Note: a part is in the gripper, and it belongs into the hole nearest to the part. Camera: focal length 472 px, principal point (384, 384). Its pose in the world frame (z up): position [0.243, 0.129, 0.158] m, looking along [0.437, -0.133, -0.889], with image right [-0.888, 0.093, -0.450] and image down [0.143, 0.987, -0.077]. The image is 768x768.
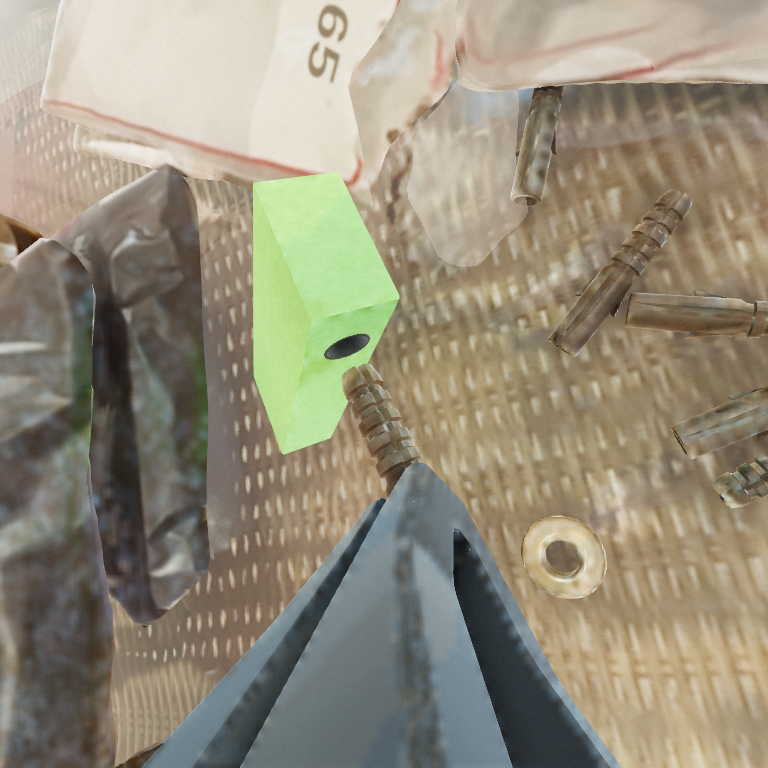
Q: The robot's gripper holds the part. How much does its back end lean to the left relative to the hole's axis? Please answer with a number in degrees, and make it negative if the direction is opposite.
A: -1.6
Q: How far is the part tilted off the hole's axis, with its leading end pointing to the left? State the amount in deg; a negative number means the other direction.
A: +1.6
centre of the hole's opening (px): (347, 347)
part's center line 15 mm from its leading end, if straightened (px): (382, 432)
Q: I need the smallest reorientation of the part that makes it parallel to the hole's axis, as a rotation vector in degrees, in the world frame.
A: [-4, -2, -4]
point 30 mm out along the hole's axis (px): (399, 466)
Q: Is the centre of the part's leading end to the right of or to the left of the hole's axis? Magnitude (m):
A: 0.0005 m left
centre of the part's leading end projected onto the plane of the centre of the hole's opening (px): (343, 343)
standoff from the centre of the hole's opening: 0.0074 m
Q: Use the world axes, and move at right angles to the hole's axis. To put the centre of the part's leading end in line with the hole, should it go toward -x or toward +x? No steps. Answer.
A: +x
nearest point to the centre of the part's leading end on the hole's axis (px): (359, 374)
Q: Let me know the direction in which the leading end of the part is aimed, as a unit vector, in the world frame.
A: [0.41, -0.91, -0.08]
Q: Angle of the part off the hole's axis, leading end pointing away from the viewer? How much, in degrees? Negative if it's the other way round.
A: +5.6
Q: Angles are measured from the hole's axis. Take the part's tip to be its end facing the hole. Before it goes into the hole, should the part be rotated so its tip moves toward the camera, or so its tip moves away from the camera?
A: It should be rotated so its tip moves toward the camera.
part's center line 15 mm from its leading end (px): (383, 430)
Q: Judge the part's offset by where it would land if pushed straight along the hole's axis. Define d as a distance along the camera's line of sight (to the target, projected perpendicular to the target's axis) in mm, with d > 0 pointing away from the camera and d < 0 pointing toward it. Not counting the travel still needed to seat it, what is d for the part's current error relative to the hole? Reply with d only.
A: -3.0
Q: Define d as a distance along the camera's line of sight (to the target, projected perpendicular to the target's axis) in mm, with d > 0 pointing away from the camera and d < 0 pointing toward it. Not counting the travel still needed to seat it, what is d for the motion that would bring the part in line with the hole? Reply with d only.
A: 3.0
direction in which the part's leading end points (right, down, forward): [-0.41, -0.83, 0.37]
